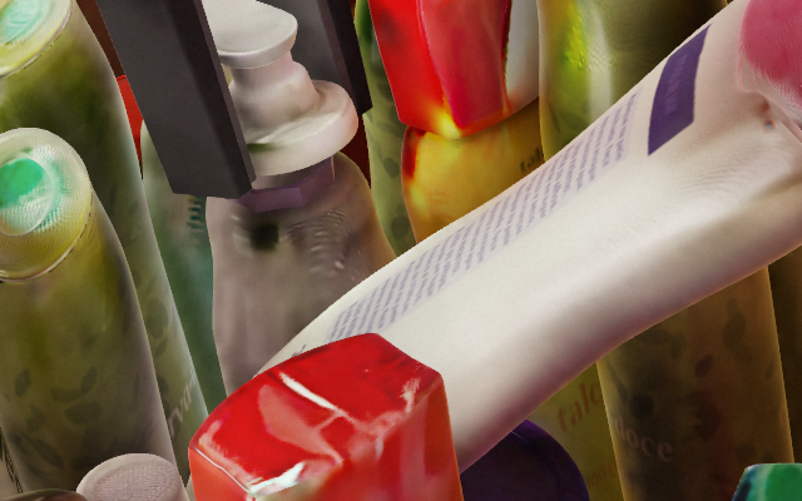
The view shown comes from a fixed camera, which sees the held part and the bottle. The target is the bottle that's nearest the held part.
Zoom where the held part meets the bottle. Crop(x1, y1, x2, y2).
crop(160, 0, 420, 260)
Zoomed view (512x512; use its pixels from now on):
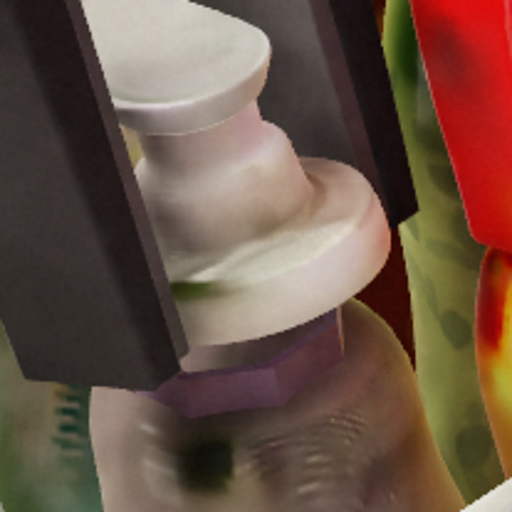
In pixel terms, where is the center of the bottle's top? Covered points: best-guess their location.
(226, 313)
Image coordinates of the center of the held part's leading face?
(256, 278)
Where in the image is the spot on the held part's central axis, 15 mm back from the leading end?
(219, 159)
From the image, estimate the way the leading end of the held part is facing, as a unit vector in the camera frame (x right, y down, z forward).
[0.24, 0.84, 0.49]
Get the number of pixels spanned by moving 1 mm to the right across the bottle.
8.9
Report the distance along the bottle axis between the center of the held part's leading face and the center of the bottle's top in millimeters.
6.6 mm
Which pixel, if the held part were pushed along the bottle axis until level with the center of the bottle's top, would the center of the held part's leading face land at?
(266, 327)
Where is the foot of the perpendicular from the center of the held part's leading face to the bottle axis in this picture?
(216, 264)
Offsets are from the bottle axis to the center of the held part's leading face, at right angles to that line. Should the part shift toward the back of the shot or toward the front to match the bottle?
Toward the back
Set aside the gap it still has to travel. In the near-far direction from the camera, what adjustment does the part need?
Move it farther from the camera.
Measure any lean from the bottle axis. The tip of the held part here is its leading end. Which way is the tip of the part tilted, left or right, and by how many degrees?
Right, 6 degrees
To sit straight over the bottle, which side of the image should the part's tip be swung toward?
Left
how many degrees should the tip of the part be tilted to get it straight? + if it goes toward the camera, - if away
-6°
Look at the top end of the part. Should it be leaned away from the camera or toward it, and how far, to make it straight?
Toward the camera, 6 degrees
